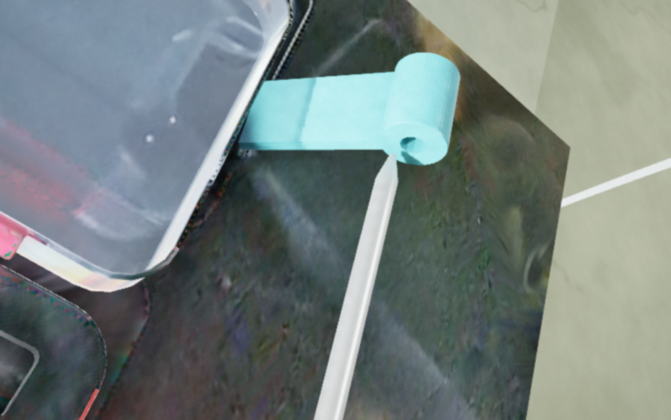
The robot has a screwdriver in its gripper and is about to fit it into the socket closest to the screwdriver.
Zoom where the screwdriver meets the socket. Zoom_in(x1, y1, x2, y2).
zoom_in(310, 80, 470, 240)
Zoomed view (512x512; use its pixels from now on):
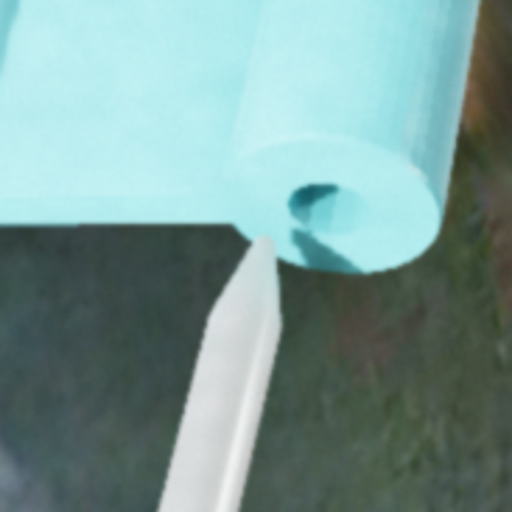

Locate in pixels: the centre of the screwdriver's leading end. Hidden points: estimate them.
[265, 242]

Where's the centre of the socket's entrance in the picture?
[329, 209]

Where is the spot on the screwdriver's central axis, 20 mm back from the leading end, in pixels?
[211, 450]

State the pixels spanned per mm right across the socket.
12.8

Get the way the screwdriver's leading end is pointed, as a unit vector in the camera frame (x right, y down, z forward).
[0.24, -0.81, 0.53]

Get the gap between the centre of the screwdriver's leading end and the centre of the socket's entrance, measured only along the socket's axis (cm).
0.32 cm

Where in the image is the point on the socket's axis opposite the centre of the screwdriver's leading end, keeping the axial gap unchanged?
[323, 242]

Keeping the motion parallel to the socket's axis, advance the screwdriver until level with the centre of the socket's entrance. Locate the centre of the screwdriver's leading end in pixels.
[272, 209]

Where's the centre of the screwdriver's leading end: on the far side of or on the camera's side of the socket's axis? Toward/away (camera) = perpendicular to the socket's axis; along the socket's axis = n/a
far side

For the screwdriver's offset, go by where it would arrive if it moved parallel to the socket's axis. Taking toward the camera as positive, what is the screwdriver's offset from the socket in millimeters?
-1.5 mm

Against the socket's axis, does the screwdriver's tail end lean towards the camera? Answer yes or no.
yes

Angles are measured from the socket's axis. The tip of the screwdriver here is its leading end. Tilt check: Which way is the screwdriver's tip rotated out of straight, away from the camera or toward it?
The tip is rotated 3.5° away from the camera.

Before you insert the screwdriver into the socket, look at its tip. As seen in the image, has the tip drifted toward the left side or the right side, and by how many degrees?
The right side, 1.7 degrees

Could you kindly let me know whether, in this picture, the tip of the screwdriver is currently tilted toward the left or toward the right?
The tip is tilted toward the right.
